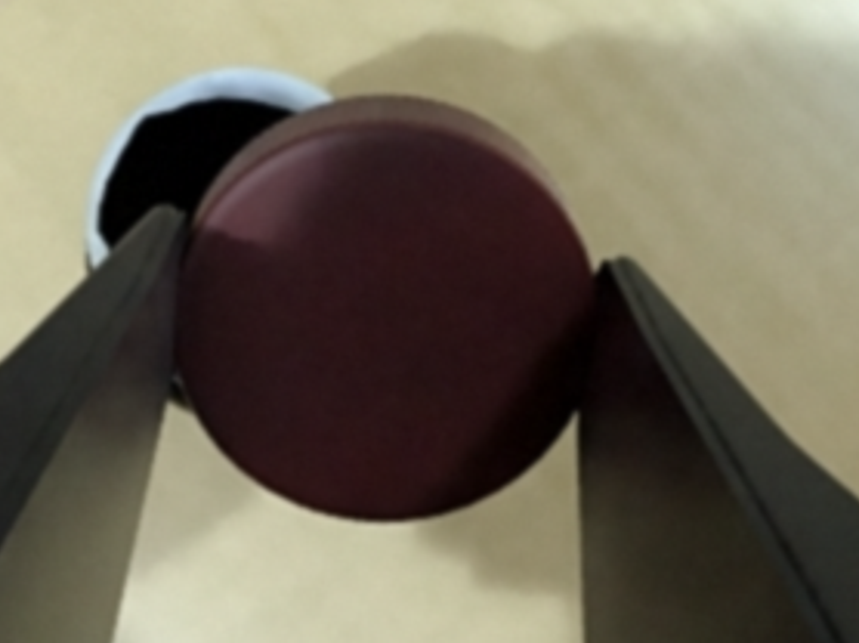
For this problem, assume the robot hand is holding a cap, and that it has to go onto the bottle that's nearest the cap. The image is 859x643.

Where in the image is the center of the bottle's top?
x=238, y=216
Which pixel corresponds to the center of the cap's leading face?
x=384, y=294
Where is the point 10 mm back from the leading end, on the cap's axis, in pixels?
x=385, y=330
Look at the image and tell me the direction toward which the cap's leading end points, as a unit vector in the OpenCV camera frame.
[0.05, -0.21, 0.98]
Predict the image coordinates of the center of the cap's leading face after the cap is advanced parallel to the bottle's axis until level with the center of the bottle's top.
x=384, y=316
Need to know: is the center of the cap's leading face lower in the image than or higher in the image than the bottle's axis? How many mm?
11.6 mm lower
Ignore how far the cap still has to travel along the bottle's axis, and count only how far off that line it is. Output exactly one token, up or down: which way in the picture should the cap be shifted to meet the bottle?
up
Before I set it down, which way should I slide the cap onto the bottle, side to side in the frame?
Left
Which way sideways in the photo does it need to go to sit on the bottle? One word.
left
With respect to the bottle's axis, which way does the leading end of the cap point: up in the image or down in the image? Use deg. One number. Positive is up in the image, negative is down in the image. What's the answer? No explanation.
27
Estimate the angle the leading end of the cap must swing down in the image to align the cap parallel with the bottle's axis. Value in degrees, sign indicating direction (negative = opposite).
27
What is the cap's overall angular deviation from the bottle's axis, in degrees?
27
